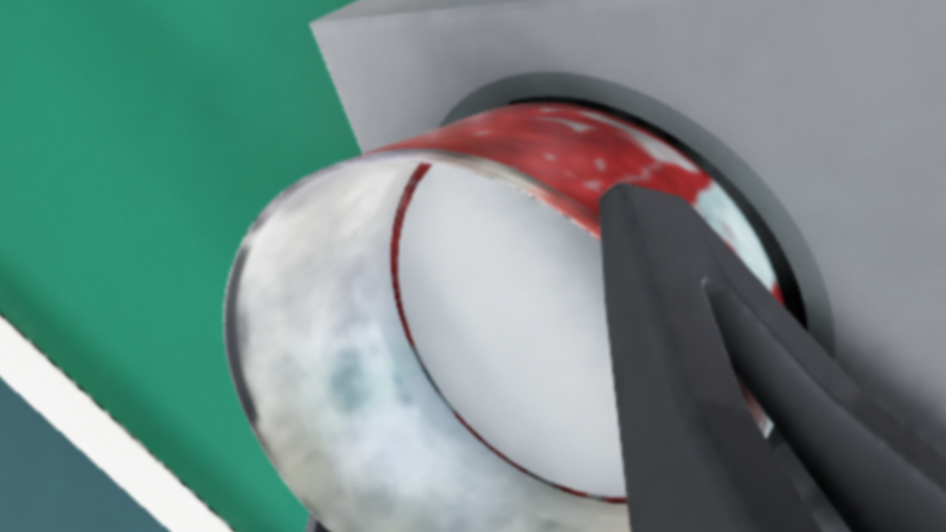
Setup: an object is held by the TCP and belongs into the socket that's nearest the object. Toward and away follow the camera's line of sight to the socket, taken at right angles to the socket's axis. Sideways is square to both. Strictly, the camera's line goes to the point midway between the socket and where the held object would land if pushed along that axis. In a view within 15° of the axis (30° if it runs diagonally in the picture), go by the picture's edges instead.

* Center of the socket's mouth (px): x=597, y=293
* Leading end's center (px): x=563, y=322
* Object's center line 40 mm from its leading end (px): x=438, y=431
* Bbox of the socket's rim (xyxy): [438, 97, 807, 447]
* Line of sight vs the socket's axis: 50°
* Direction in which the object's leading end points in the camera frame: [0.52, -0.42, 0.74]
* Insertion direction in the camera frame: [0.59, -0.59, 0.55]
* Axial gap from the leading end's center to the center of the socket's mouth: 12.3 mm
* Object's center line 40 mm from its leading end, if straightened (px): x=427, y=466
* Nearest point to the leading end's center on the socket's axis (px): x=564, y=329
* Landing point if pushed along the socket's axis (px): x=596, y=286

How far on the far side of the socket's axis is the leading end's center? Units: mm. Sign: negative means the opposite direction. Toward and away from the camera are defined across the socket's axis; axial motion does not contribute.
-1.4

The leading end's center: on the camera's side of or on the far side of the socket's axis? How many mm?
Camera's side, 1.4 mm

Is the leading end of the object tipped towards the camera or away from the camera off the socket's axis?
Away
